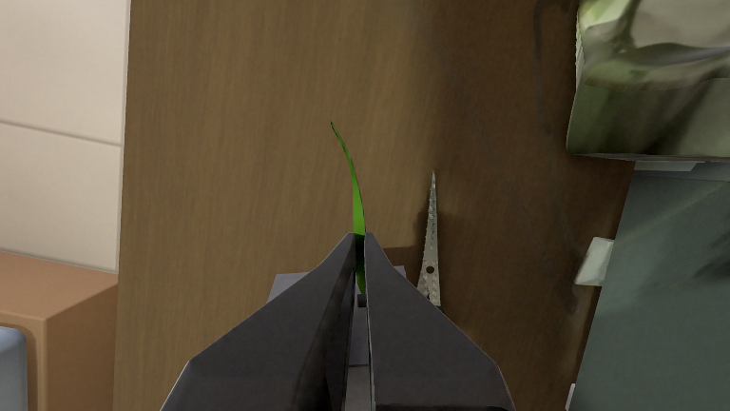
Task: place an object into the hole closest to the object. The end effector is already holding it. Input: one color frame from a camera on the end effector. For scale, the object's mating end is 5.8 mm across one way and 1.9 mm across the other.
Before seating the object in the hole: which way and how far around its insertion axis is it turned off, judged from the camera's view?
clockwise 10°
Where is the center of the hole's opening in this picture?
[369, 300]
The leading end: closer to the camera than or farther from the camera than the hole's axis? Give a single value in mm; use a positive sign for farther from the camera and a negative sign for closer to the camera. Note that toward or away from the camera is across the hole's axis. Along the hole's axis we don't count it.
+3
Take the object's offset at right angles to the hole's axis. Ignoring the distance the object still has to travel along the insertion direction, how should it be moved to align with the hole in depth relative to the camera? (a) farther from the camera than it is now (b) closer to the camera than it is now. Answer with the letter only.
b
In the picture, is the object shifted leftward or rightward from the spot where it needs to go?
It's shifted leftward.
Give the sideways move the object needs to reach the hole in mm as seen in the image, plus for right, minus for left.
+2 mm
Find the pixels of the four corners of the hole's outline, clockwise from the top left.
[356, 294], [380, 292], [382, 306], [356, 307]
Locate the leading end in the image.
[363, 292]
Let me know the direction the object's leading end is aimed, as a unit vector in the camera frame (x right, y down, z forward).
[0.06, 0.84, 0.55]
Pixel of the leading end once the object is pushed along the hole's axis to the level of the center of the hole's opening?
[364, 295]
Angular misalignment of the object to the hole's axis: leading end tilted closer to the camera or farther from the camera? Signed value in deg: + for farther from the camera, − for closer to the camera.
+1
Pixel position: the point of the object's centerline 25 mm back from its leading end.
[360, 253]
